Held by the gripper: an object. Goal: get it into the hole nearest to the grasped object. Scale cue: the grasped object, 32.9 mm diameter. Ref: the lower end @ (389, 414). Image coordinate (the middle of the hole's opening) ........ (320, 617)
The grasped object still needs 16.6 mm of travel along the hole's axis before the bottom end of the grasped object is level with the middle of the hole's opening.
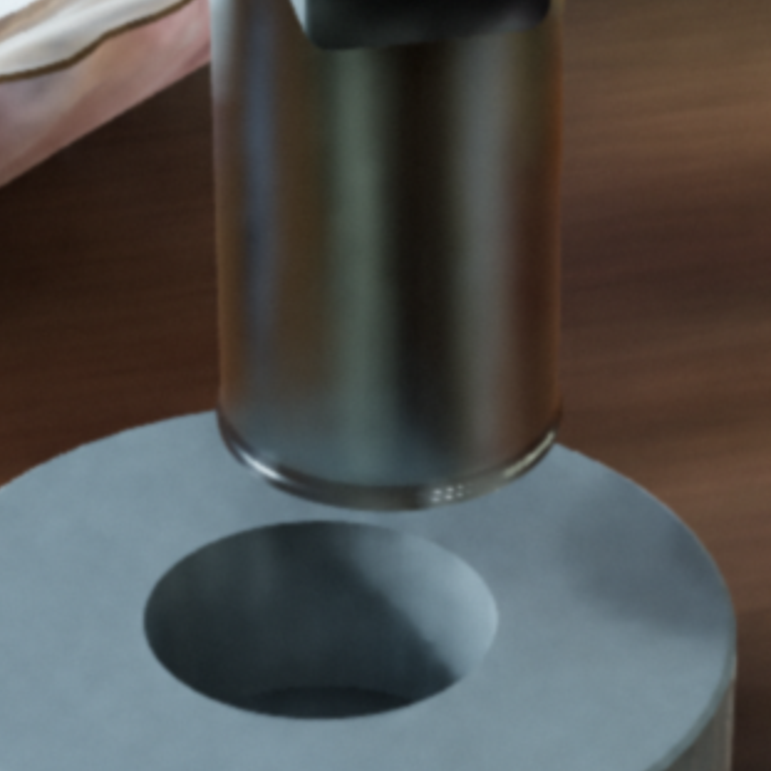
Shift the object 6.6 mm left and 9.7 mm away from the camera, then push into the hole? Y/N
No. That move goes the wrong way. Swing the object's top 2° away from the camera, pivoting on its lower end. Shift the object 6.6 mm left and 9.7 mm towards the camera. Then slide it straight in.
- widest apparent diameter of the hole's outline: 352 px
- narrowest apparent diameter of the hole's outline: 197 px
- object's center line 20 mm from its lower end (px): (388, 235)
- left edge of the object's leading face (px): (216, 416)
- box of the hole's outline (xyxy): [144, 521, 496, 719]
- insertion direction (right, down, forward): [-0.01, 0.85, 0.52]
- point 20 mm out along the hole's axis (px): (319, 438)
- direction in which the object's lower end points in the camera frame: [0.00, 0.83, 0.55]
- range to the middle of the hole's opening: 48.6 cm
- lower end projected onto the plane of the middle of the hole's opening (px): (389, 560)
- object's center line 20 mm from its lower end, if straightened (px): (390, 231)
